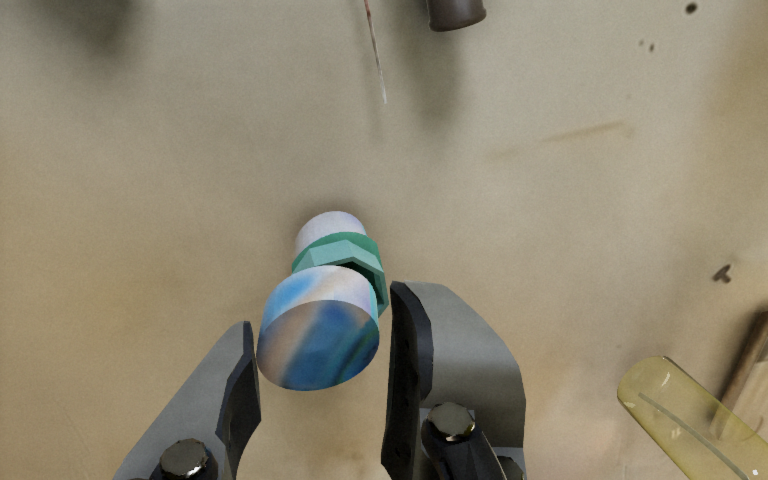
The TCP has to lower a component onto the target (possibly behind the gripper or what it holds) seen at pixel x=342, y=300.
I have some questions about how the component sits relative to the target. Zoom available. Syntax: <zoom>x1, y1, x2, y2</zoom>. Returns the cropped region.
<zoom>130, 160, 430, 460</zoom>
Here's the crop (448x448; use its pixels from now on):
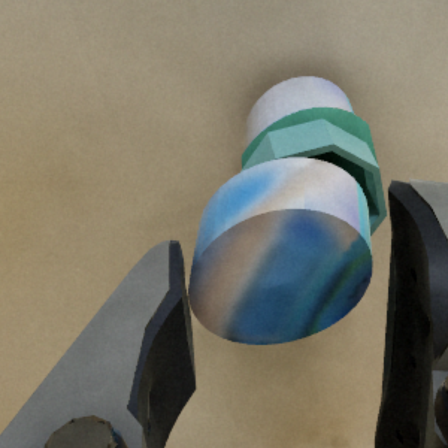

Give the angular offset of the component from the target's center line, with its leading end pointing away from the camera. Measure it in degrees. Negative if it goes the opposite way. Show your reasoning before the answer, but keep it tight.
Leading end at (283, 226)
10 mm back along its center line: (284, 265)
If it were straight, that would be at (291, 257)
The difference has a component of 6.4 px away from the camera
At about 4.75 px/mm, that's 6.4 / 4.75 = 1.3 mm
Its rear end leans asin(1.3 / 10) = 7° that way, so its leading end points towards the camera
Answer: -7

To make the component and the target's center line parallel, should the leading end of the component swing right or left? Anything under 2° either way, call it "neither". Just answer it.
Left

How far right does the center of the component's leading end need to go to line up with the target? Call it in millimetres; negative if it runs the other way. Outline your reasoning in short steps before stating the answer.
Leading end at (283, 226), target at (317, 209)
Gap along the axis ≈ 4.6 mm
Pushed straight on, it lands at (279, 212)
Its miss has a component of 37.2 px left
Scale that way ≈ 5.35 px/mm
Offset = 37.2 / 5.35 = 7.0 mm
Answer: +7.0

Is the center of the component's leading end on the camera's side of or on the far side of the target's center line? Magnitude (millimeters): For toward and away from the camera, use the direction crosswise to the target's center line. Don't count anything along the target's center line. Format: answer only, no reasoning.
2.0 mm to the camera's side

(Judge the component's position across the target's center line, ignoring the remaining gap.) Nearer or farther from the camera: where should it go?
farther
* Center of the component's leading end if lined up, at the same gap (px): (322, 222)
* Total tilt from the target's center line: 12°
